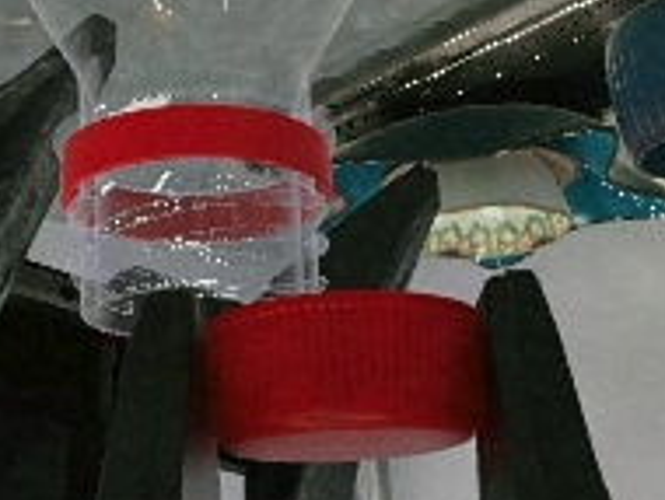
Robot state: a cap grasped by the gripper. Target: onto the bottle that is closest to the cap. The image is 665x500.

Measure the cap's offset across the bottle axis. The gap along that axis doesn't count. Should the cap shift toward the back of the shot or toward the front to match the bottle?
Toward the front

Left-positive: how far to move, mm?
15 mm

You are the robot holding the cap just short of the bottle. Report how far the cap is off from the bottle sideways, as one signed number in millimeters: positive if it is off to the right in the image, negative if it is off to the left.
+15 mm

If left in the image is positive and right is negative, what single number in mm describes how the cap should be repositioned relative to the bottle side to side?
+15 mm
